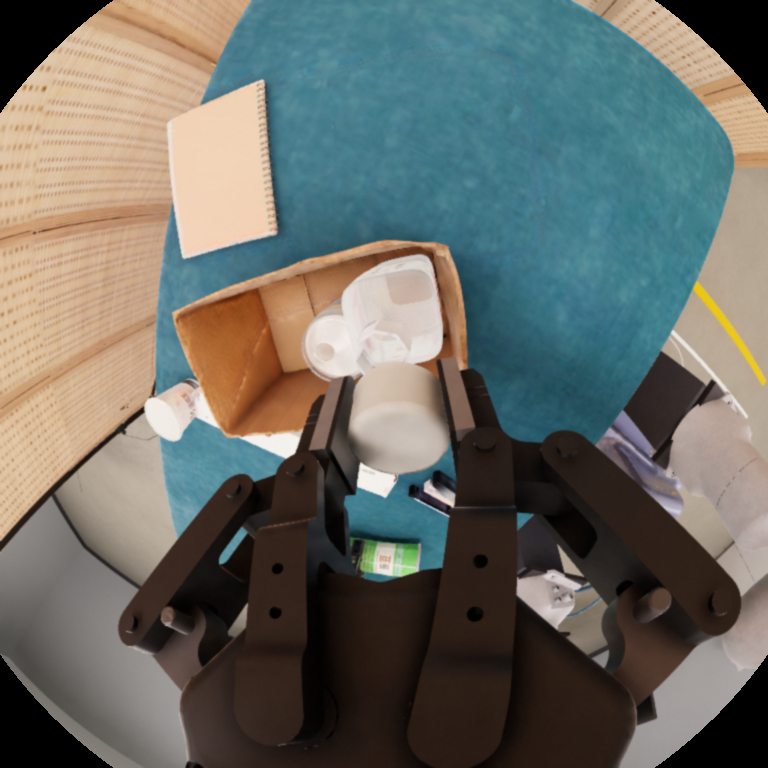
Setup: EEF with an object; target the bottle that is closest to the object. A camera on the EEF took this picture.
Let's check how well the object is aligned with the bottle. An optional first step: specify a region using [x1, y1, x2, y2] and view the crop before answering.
[300, 300, 510, 510]
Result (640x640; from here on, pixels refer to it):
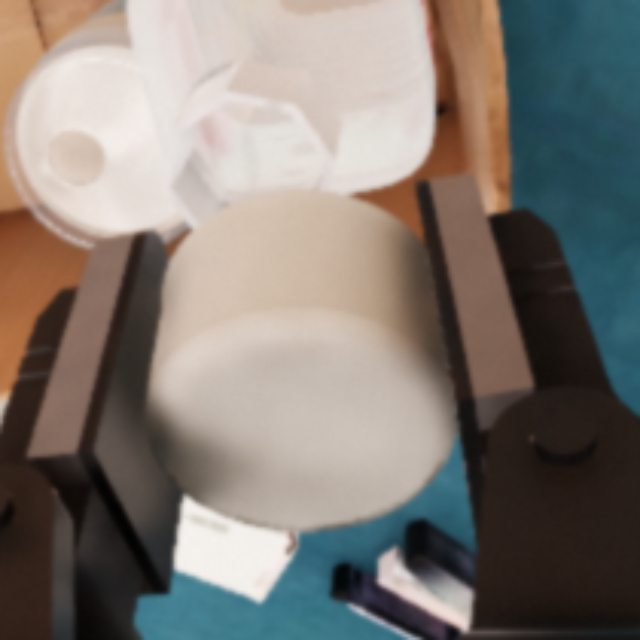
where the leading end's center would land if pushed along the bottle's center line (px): [325, 186]
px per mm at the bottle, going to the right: 6.8
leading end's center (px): [302, 306]
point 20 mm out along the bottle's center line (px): [224, 235]
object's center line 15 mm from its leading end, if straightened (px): [288, 380]
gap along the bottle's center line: 35.2 mm
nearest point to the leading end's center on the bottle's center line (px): [202, 292]
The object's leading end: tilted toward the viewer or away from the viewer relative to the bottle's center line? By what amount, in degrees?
8 deg toward
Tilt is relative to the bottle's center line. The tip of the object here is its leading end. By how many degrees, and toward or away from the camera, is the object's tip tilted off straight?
8 degrees, toward the camera.
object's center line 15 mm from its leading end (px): [301, 400]
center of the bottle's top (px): [246, 176]
